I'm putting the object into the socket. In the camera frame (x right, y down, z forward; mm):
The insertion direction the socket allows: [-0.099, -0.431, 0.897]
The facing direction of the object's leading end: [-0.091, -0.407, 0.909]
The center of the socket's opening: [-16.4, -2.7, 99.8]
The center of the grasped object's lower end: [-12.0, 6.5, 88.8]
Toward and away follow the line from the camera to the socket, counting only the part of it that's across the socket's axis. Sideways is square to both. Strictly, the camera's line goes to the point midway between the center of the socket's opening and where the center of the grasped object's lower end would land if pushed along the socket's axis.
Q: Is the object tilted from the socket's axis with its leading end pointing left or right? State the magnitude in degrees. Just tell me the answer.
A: 0.7° right

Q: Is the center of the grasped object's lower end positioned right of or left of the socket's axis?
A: right

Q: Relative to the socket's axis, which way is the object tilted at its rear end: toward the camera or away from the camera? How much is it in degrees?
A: 1.5° toward

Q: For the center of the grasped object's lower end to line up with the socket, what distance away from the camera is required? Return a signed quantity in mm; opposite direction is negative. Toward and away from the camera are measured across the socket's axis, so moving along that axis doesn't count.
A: -3.1
